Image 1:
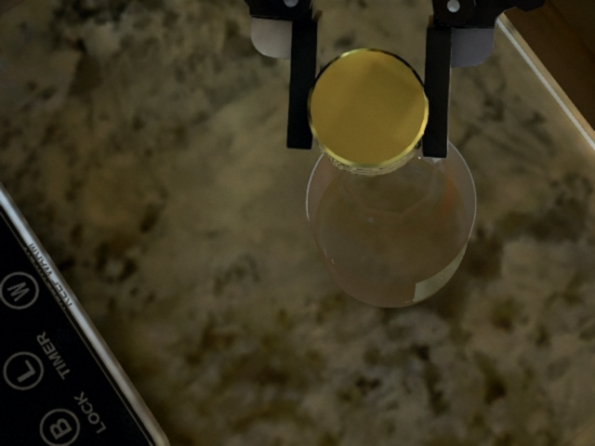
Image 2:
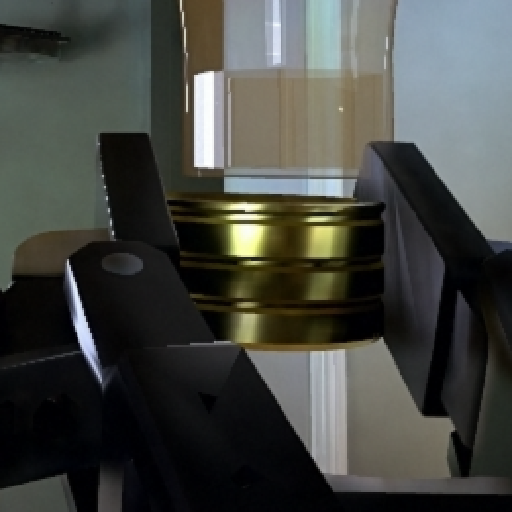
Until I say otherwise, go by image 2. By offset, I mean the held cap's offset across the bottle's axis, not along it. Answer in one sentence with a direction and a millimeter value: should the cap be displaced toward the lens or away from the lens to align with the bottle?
It should be displaced 15.7 mm away from the lens.
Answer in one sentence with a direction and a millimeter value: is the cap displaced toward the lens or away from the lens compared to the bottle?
It is displaced 15.7 mm toward the lens.
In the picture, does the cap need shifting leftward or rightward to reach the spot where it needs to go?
It needs shifting rightward.
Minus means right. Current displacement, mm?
3.9 mm
